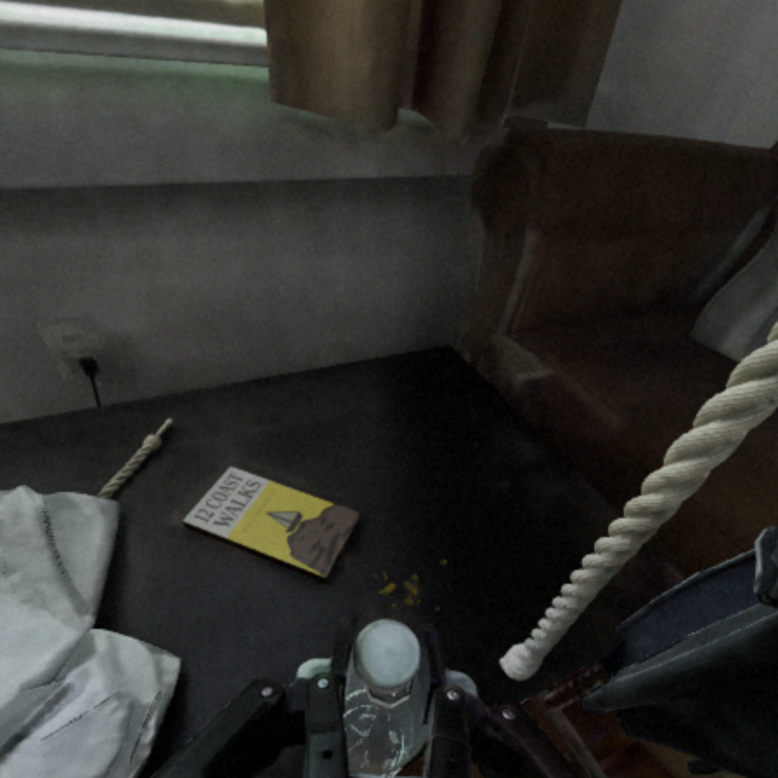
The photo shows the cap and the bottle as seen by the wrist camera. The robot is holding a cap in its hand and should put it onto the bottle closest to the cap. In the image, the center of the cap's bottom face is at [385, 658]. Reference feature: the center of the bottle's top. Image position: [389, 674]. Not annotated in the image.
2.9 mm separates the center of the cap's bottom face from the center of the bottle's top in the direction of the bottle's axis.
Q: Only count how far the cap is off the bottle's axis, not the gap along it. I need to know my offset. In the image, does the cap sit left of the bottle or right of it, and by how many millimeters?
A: Left of it, 4 mm
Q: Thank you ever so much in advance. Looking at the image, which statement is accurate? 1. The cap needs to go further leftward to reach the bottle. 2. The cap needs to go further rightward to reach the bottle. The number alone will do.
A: 2
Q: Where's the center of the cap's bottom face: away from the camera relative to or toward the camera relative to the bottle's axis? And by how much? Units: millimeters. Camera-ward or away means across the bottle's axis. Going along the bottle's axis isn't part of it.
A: Away, 5 mm
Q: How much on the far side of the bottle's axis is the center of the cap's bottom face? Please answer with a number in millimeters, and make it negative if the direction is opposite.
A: +5
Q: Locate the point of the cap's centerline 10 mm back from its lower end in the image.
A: [387, 652]
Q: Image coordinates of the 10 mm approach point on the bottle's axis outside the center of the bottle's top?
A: [391, 668]
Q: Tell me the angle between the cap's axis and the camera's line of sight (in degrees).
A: 14 deg
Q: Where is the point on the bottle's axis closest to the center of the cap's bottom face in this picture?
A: [389, 673]
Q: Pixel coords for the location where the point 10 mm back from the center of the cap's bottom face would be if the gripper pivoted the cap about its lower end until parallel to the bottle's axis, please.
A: [387, 651]
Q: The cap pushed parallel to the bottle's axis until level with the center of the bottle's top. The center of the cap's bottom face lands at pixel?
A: [385, 660]
